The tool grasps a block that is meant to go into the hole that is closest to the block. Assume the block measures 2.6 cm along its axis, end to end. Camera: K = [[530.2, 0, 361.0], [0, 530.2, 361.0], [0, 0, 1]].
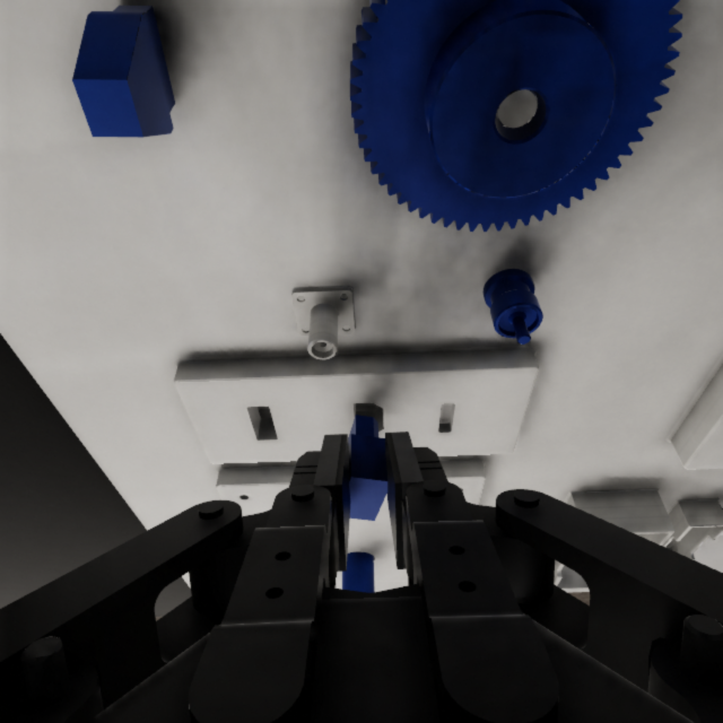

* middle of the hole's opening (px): (368, 419)
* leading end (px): (361, 432)
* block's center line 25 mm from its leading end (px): (363, 496)
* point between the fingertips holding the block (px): (368, 473)
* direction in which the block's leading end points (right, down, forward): [-0.02, -0.67, 0.74]
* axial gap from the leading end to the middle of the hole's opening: 7.6 mm
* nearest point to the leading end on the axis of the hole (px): (369, 437)
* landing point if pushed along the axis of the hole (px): (361, 414)
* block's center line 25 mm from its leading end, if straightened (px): (363, 500)
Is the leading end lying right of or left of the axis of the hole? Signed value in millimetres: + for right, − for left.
-2.5
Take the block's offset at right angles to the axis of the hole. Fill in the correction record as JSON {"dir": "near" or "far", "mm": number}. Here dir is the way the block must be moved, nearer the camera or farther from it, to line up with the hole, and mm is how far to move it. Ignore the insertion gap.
{"dir": "far", "mm": 3.2}
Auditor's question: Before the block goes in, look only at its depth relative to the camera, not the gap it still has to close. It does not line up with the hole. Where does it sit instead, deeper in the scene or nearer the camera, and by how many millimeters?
Nearer the camera, 3.2 mm
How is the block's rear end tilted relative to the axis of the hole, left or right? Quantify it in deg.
0°
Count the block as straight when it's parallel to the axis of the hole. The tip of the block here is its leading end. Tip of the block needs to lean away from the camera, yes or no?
No
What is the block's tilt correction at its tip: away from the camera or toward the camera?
The tip needs 5° toward the camera.
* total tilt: 5°
